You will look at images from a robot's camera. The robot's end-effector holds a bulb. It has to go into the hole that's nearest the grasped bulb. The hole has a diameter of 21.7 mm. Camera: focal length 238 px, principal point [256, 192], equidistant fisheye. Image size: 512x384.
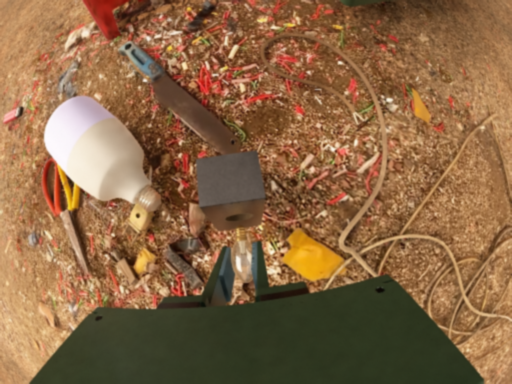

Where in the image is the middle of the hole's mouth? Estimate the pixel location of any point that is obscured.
[238, 217]

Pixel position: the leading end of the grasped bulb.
[239, 225]

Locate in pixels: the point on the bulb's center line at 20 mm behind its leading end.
[242, 249]

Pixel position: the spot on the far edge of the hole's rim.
[239, 220]

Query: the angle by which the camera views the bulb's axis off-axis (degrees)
77

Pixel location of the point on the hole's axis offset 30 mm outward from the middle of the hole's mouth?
[244, 254]

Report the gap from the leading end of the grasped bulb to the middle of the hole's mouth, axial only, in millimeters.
4.8

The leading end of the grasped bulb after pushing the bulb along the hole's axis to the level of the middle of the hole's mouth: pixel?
[238, 220]

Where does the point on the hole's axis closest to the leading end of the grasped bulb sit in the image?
[239, 223]

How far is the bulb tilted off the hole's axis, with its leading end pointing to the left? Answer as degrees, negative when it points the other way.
-1

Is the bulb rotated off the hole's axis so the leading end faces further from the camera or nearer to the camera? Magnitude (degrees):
1° further

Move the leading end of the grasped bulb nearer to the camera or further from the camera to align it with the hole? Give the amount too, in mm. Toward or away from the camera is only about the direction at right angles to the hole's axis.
Hard to tell from this view: somewhere between 15.0 mm nearer and 1.0 mm nearer. I'd look again from closer, or from another side.

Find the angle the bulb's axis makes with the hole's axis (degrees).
2
